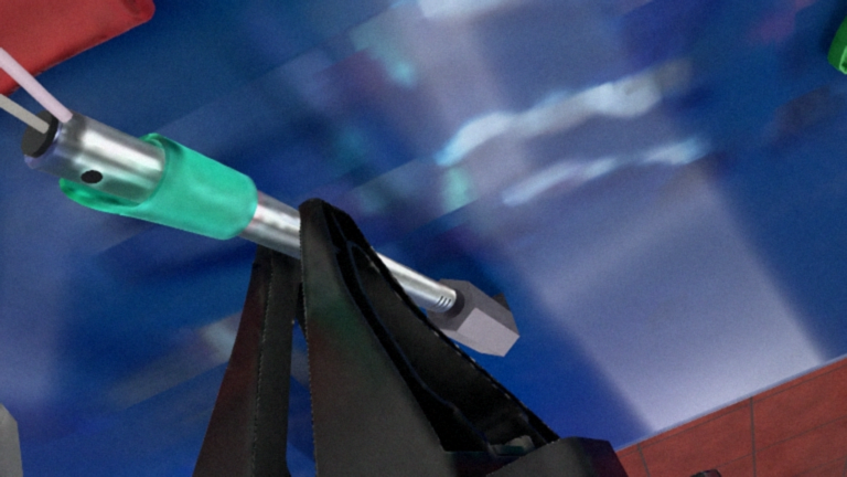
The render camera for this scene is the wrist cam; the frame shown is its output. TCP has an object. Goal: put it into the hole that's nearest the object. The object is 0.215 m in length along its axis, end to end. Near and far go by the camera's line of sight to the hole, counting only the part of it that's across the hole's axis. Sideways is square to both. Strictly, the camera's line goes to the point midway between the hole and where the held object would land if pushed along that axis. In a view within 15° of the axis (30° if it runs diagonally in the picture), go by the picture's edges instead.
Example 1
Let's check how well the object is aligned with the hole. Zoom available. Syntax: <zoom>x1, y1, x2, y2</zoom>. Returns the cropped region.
<zoom>390, 230, 510, 350</zoom>
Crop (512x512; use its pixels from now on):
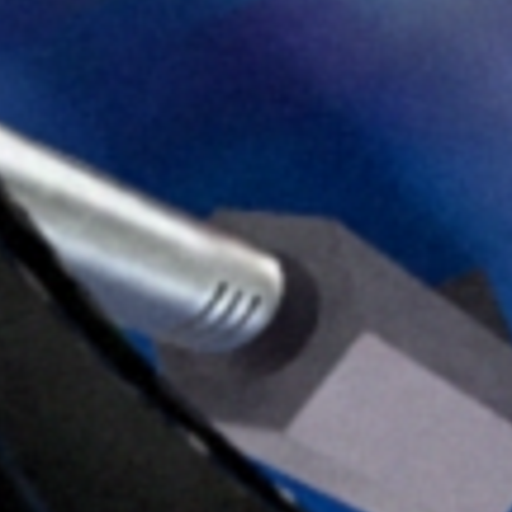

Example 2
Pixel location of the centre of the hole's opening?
[250, 317]

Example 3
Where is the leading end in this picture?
[229, 297]

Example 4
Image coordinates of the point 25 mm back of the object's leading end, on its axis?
[67, 230]

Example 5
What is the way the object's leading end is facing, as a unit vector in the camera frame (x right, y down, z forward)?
[0.48, 0.27, 0.83]

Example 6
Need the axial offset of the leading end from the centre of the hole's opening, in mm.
7 mm

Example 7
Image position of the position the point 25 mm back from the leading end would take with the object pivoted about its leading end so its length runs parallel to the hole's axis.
[73, 203]

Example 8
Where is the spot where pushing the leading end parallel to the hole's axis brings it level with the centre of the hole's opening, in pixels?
[268, 320]

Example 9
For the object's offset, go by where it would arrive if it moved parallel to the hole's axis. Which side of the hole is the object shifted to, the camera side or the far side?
The camera side, 2 mm.

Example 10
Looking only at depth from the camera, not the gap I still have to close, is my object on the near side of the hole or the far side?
It's on the near side.

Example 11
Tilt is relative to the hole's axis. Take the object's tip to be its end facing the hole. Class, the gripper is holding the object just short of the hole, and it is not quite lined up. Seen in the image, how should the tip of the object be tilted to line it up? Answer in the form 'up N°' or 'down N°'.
down 4°

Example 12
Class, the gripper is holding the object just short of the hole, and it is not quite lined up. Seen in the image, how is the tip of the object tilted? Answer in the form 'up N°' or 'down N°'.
up 4°
